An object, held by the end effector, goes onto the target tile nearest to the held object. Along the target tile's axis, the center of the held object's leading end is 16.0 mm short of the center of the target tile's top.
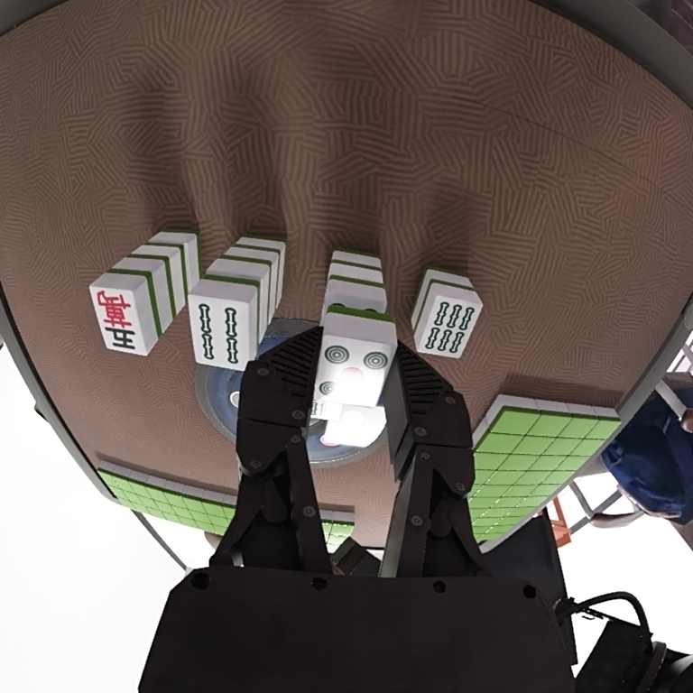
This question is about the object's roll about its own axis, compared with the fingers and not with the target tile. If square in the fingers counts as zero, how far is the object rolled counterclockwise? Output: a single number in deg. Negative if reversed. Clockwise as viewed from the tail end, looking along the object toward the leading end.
1
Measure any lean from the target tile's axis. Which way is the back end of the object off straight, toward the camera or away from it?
Away from the camera, by 3°.
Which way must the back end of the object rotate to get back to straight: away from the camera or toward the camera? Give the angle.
Toward the camera, 3°
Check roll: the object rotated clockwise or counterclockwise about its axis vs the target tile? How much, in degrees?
0°
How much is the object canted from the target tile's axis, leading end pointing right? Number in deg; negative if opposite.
1
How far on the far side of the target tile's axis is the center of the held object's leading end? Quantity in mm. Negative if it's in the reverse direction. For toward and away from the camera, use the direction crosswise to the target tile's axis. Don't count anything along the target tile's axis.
-3
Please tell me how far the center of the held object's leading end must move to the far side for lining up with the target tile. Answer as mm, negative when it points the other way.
3
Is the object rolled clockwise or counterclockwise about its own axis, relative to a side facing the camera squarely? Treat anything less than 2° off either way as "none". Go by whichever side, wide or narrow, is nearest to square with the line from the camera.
Clockwise
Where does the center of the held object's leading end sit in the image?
[353, 344]
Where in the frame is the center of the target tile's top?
[349, 332]
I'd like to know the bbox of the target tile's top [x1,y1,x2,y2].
[315, 291, 388, 367]
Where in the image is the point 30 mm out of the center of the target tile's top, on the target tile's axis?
[347, 363]
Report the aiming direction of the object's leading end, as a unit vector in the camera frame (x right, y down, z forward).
[0.05, -0.65, 0.76]
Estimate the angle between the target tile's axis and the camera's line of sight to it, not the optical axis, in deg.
35°
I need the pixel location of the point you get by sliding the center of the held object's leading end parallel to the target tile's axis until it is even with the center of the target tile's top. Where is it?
[354, 328]
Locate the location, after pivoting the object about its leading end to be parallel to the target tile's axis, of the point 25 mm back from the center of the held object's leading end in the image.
[352, 373]
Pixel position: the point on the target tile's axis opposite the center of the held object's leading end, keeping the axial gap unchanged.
[348, 348]
